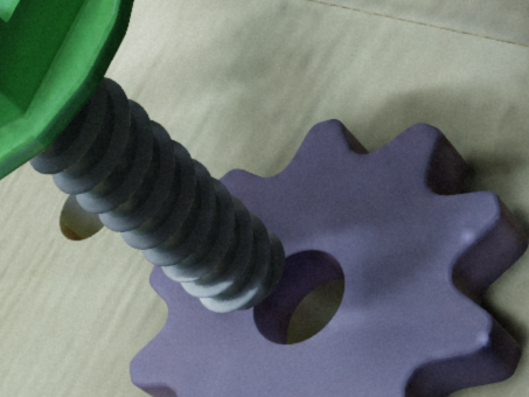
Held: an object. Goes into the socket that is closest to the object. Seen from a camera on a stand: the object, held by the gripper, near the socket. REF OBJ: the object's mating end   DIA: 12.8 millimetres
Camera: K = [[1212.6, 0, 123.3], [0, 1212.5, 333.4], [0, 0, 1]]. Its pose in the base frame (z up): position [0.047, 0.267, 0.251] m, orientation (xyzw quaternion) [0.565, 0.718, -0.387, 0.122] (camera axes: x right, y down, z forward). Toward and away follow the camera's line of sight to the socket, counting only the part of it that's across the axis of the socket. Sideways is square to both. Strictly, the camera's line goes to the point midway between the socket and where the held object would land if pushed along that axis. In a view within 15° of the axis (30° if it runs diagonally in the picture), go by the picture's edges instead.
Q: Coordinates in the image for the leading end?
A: x=247, y=270
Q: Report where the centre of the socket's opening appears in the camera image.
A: x=297, y=296
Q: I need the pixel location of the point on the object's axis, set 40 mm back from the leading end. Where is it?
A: x=37, y=85
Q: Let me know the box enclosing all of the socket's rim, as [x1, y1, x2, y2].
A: [253, 250, 343, 343]
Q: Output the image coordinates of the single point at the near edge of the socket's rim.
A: x=328, y=322
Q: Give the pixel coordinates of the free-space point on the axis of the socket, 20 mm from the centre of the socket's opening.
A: x=208, y=220
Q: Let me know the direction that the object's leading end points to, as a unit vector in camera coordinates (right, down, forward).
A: [0.58, 0.41, 0.70]
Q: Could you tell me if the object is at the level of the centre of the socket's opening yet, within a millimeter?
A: no
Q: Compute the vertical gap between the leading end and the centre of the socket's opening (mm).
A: 11 mm
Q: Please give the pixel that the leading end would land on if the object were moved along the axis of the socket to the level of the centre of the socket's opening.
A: x=293, y=309
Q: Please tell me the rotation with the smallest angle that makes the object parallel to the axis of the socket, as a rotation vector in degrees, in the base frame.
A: [2, 0, 0]
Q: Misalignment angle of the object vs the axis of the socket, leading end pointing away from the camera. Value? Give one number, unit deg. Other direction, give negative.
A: 2
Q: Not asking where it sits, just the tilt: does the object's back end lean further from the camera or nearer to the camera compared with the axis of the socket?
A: nearer
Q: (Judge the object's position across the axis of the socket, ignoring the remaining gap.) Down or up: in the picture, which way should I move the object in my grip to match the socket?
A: up
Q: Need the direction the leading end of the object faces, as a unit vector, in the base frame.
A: [0.00, -0.04, -1.00]
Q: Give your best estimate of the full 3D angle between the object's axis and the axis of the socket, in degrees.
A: 2°
